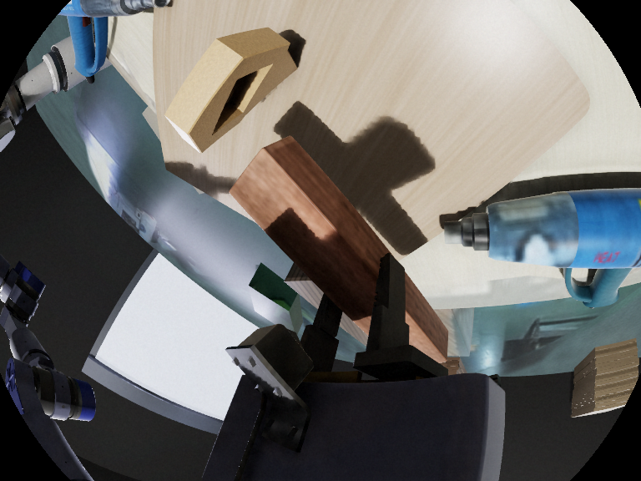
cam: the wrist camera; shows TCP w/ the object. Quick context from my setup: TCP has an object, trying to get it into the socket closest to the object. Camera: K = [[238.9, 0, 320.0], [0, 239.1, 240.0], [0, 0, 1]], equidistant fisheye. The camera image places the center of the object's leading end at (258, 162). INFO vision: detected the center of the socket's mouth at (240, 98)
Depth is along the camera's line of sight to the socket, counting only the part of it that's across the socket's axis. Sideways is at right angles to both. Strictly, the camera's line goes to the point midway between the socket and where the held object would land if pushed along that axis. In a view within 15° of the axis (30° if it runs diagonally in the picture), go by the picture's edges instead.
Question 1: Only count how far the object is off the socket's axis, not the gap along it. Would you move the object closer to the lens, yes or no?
Yes
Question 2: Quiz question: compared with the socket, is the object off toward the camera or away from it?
Away from it
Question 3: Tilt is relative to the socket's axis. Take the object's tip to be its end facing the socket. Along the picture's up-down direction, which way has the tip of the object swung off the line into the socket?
Upward
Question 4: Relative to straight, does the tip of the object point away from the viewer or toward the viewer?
away
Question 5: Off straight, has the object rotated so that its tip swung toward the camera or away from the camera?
Away from the camera
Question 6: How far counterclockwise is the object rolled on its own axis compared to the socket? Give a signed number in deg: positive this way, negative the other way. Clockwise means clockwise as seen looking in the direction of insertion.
-11.7
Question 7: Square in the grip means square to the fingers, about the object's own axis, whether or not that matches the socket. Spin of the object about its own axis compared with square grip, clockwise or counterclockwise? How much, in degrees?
Clockwise, 1.6 deg
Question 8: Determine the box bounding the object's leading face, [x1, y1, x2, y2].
[227, 134, 290, 192]
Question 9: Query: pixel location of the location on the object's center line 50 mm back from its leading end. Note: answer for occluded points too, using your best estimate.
(315, 225)
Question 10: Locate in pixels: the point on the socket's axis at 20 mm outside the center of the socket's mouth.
(268, 121)
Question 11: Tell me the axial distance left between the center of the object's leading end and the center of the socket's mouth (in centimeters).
3.01 cm
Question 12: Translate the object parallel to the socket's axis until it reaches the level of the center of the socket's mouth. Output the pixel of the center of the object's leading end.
(220, 131)
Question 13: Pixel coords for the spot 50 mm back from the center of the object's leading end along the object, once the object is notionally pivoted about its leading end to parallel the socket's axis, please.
(321, 216)
